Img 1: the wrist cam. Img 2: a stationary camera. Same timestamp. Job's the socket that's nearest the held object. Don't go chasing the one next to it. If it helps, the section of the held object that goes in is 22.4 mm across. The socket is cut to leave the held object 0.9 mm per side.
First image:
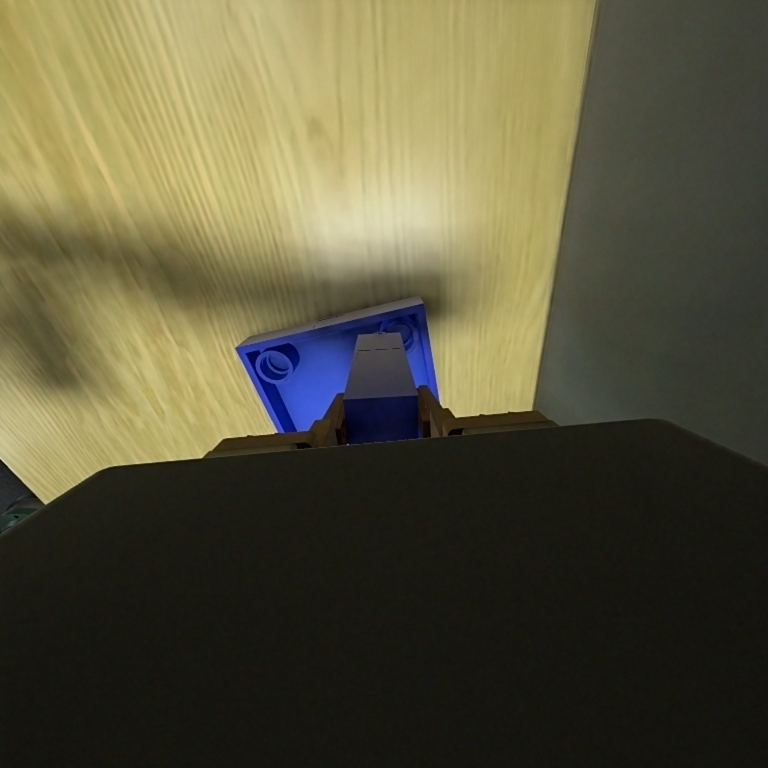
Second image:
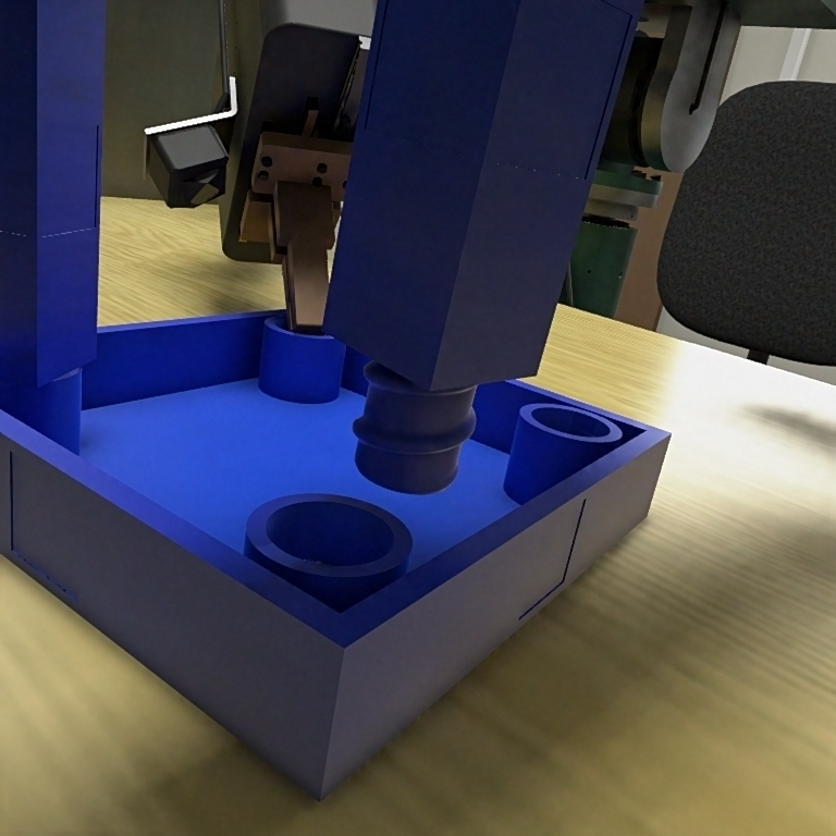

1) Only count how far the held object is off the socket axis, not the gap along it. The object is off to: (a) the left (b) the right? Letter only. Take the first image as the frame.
a

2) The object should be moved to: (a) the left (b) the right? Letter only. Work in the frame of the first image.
b

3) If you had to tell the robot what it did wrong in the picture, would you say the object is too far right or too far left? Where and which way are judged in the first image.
I'd say it's too far left.

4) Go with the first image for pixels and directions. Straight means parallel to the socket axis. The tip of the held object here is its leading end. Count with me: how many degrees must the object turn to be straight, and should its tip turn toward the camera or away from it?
3 degrees, toward the camera.

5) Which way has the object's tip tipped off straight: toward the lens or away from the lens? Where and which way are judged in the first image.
Away from the lens, by 3°.
